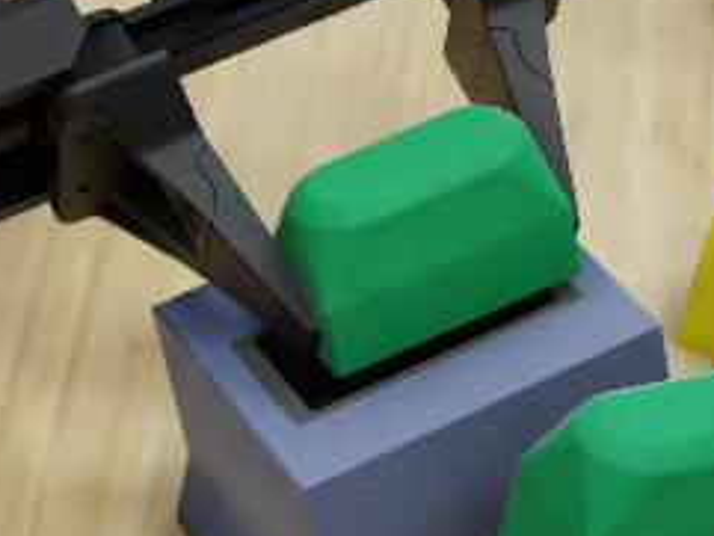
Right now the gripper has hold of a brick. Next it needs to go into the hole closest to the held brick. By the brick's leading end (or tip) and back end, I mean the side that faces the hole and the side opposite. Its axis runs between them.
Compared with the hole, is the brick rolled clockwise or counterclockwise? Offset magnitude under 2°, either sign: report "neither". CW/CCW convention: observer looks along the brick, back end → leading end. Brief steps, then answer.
Across its leading end, its midline runs from [308, 345] to [551, 239]
Matched to the hole, that would run from [309, 346] to [551, 239]
So it's rolled about 1° clockwise
Answer: neither
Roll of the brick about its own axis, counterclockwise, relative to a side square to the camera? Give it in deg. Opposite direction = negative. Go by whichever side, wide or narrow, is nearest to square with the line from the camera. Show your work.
Across its leading end, its midline runs from [308, 345] to [551, 239]
Square to the camera, that would run from [296, 318] to [566, 265]
So it's rolled about 20° counterclockwise
Answer: 20
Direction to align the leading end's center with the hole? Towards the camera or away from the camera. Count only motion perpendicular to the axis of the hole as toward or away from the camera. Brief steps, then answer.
Leading end at [431, 292], hole at [404, 320]
Gap along the axis ≈ 3.6 mm
Pushed straight in, it lands at [433, 304]
Its miss has a component of 10.0 px away from the camera
Scale that way ≈ 2.65 px/mm
Offset = 10.0 / 2.65 = 3.8 mm
Answer: Towards
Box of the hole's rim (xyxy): [251, 231, 560, 412]
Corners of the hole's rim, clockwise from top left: [251, 340], [494, 231], [560, 299], [311, 412]
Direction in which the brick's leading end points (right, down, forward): [0.18, 0.80, 0.58]
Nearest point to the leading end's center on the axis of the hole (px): [402, 308]
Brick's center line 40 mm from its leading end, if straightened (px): [403, 155]
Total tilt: 1°
